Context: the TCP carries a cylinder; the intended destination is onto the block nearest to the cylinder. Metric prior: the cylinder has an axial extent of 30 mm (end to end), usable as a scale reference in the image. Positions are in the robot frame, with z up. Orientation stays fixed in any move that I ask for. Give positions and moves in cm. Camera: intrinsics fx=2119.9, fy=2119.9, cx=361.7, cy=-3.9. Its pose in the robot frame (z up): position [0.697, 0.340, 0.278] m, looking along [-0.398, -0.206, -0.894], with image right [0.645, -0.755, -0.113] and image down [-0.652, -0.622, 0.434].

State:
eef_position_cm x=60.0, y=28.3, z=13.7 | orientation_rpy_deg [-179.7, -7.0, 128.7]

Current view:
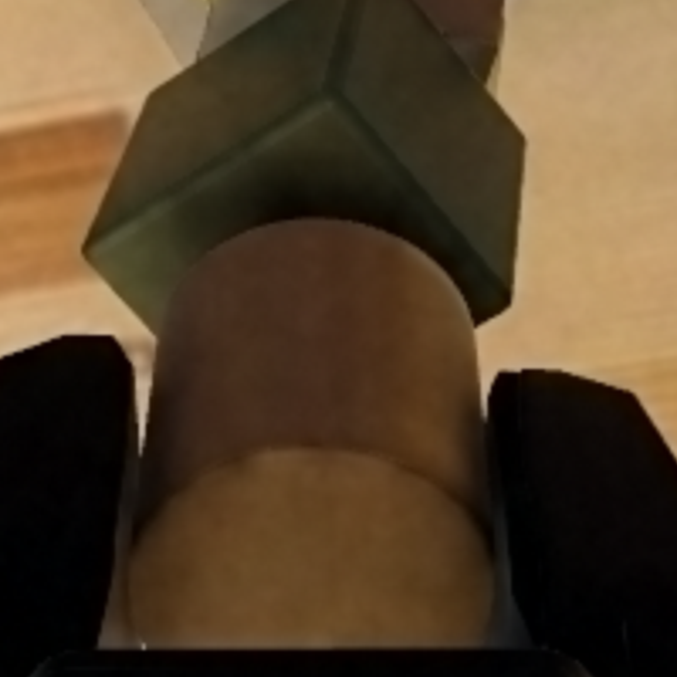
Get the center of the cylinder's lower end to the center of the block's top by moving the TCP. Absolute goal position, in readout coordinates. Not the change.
x=60.0, y=28.7, z=13.0
